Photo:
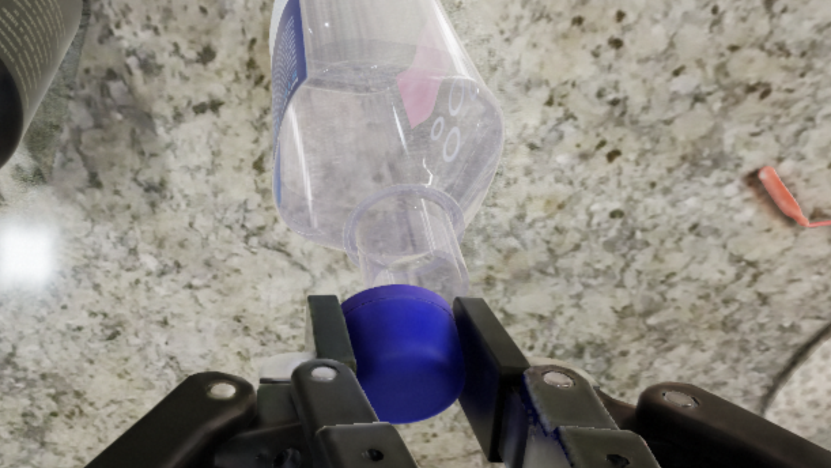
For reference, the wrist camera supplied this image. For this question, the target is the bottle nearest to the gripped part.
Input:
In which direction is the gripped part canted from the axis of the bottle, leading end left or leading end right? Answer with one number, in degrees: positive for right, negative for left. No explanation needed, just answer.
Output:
+1

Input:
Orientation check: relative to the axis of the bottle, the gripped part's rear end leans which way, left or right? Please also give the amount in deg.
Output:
Left, 1°

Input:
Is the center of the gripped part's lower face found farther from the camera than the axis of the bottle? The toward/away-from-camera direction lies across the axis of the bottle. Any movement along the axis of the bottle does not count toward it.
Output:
Yes

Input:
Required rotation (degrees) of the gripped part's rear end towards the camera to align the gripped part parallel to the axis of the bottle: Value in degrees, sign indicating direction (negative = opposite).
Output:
+4

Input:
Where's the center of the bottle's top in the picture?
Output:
(416, 288)

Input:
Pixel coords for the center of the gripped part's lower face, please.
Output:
(390, 325)

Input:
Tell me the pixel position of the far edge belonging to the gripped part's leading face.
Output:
(399, 362)

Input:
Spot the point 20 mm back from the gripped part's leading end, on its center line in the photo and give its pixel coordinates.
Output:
(402, 394)

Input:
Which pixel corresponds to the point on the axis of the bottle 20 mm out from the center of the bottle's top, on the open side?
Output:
(432, 349)

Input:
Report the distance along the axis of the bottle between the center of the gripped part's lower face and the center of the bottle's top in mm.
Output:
5.2 mm

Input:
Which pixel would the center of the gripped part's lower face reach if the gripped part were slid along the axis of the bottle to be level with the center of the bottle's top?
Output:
(387, 310)
